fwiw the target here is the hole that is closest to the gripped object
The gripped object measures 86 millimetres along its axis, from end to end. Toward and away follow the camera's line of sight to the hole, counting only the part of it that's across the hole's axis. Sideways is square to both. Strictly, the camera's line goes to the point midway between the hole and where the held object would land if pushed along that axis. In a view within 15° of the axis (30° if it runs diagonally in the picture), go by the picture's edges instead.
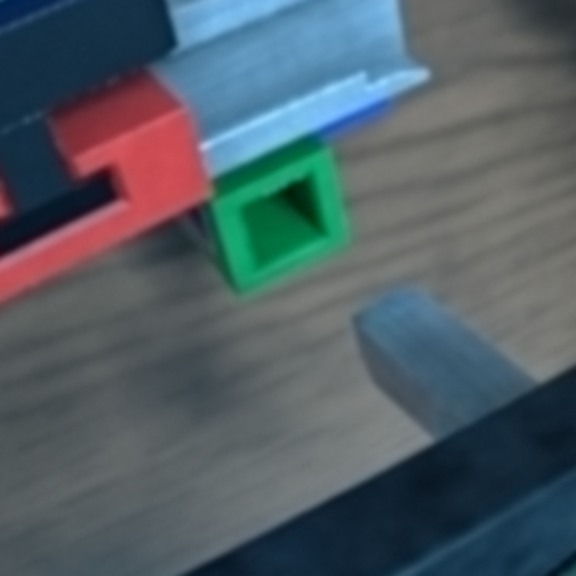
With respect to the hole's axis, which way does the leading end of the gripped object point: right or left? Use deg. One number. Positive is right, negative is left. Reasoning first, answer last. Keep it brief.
Leading end at [379, 322]
20 mm back along its center line: [447, 380]
If it were straight, that would be at [441, 384]
The difference has a component of 7.0 px right
At about 5.85 px/mm, that's 7.0 / 5.85 = 1.2 mm
Its back end leans asin(1.2 / 20) = 3° that way, so its leading end points left
Answer: -3
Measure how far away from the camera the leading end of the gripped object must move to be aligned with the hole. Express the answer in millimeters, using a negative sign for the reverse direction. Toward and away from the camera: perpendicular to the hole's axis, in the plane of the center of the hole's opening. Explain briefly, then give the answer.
Leading end at [379, 322], hole at [284, 224]
Gap along the axis ≈ 27.4 mm
Pushed straight in, it lands at [307, 249]
Its miss has a component of 34.5 px away from the camera
Scale that way ≈ 3.73 px/mm
Offset = 34.5 / 3.73 = 9.2 mm
Answer: -9.2
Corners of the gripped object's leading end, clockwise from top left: [348, 315], [400, 283], [408, 328], [359, 359]
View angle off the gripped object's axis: 50 degrees
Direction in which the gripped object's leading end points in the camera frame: [-0.60, -0.47, 0.64]
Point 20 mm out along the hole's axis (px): [334, 275]
